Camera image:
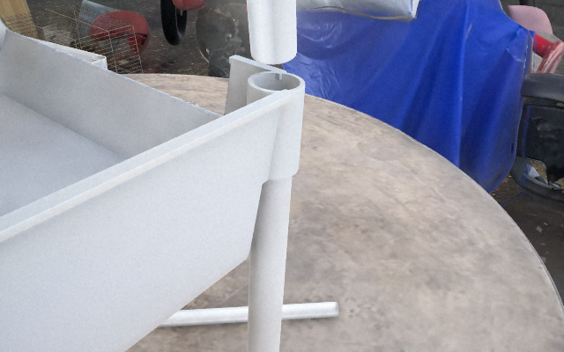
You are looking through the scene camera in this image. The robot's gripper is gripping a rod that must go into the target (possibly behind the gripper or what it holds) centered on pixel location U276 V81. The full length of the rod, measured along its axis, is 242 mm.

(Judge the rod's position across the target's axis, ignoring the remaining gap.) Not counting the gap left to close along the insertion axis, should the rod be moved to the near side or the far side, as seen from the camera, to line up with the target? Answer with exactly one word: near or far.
near

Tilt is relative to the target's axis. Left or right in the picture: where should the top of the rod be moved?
Right

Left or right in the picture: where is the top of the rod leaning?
Left

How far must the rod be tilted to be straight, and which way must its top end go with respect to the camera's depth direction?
11 degrees, top end away from the camera

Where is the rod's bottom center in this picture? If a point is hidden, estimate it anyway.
(273, 53)

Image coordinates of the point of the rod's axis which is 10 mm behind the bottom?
(272, 23)

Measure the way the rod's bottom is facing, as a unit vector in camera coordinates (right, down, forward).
[0.03, 0.74, 0.67]

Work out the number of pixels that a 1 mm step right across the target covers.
3.2

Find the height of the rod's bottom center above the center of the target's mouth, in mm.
8.6 mm

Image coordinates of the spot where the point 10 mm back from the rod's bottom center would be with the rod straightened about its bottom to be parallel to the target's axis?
(275, 20)

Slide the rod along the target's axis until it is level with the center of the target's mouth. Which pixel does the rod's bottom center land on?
(272, 79)
